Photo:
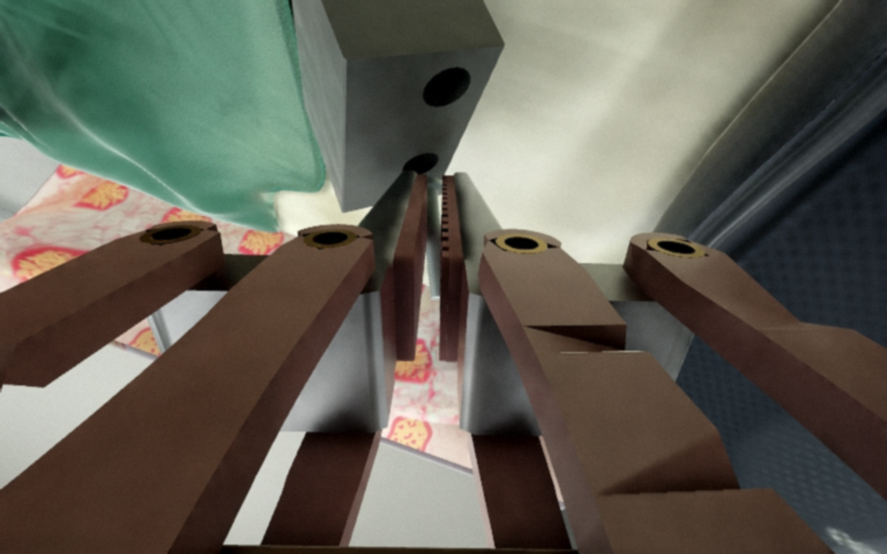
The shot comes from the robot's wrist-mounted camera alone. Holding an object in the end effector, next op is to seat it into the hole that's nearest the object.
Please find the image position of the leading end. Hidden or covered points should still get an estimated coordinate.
(426, 181)
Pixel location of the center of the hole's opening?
(420, 165)
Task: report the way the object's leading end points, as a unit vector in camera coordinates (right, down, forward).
[-0.12, -0.97, 0.20]
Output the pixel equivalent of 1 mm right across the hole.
3.2
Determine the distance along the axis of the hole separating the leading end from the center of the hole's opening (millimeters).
4.6 mm
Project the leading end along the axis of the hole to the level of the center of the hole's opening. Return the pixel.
(421, 168)
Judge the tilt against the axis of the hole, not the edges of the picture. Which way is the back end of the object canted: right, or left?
It's canted left.
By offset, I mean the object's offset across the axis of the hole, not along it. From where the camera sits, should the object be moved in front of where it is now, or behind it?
in front
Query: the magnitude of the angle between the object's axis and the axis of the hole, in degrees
14.6°
